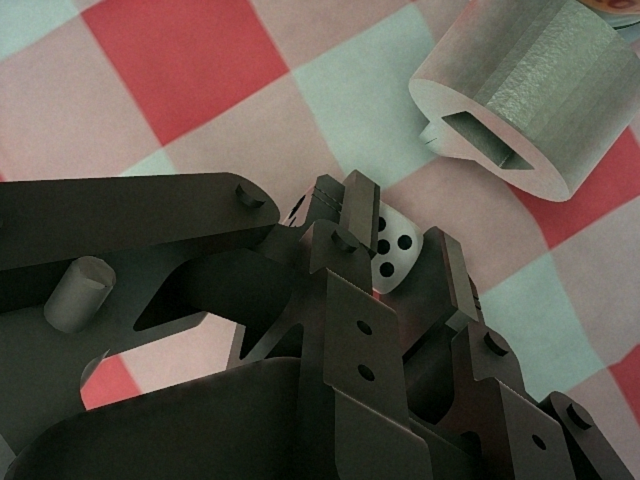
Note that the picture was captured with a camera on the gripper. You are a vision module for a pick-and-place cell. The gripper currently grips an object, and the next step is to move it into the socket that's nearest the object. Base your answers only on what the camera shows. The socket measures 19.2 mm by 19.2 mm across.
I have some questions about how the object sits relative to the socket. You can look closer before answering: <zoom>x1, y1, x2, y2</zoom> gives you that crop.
<zoom>320, 0, 640, 320</zoom>
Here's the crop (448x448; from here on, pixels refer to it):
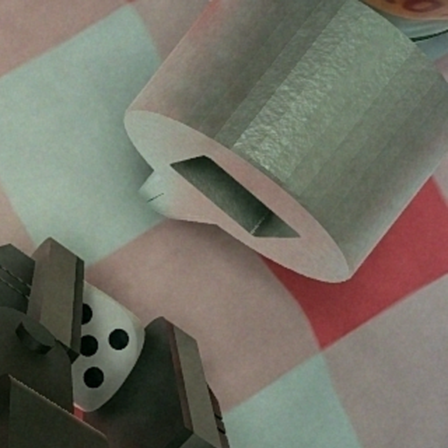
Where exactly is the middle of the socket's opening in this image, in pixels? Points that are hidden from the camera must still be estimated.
(231, 198)
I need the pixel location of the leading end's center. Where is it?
(102, 299)
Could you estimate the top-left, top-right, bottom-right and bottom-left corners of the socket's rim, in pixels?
(167, 164), (206, 154), (303, 237), (254, 237)
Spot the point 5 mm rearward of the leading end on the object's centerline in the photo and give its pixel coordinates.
(86, 324)
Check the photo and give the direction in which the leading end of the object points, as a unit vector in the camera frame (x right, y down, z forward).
[0.55, -0.83, 0.06]
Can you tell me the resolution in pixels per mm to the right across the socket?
6.5
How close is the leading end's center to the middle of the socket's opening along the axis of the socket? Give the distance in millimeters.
24 mm
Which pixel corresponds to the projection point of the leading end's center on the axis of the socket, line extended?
(138, 318)
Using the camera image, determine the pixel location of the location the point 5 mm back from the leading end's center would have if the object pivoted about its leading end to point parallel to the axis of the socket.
(84, 322)
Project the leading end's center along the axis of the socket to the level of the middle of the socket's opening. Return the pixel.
(187, 190)
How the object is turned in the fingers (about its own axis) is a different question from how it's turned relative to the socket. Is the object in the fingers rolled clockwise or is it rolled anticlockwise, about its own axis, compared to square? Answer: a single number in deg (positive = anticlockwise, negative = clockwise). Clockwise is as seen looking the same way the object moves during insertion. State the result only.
0.9
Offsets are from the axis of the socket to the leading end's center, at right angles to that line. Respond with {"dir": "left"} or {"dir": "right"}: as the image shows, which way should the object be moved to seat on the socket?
{"dir": "right"}
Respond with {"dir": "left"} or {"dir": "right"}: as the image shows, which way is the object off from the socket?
{"dir": "left"}
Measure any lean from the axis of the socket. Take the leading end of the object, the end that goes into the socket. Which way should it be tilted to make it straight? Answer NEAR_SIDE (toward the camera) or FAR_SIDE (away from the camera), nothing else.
NEAR_SIDE
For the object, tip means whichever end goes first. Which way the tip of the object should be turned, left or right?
It should be turned to the right.
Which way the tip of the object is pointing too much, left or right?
It points too much to the left.
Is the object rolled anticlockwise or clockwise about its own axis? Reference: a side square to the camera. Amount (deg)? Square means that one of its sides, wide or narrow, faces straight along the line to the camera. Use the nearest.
14.1° clockwise
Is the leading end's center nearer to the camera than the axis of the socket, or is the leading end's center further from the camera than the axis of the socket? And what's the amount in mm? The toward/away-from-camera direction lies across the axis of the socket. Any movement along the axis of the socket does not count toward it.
13 mm further
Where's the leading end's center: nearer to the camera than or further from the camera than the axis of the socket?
Further
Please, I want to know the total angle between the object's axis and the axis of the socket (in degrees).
5.8
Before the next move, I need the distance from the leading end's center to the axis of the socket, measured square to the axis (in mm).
15
